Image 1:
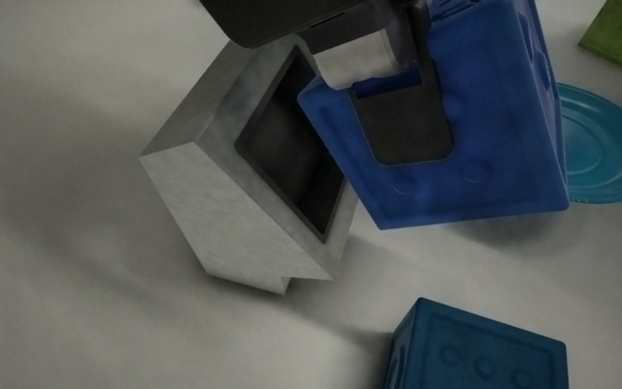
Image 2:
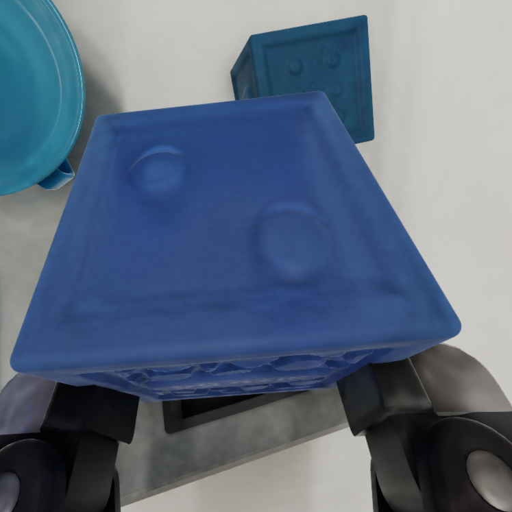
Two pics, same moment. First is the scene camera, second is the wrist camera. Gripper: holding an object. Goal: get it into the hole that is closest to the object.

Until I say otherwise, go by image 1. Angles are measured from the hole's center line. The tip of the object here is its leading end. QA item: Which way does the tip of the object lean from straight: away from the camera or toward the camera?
The tip leans 3° away from the camera.
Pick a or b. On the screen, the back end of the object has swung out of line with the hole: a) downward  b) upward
b
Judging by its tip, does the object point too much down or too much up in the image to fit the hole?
down
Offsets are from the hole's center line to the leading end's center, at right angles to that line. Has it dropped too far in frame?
No
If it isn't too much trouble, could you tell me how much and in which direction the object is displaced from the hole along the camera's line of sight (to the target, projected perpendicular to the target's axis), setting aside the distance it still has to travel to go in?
4.4 mm toward the camera
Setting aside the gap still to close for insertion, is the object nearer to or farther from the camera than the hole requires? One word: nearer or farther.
nearer
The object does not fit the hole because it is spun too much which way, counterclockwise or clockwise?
clockwise
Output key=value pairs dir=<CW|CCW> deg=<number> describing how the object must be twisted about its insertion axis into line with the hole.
dir=CCW deg=11
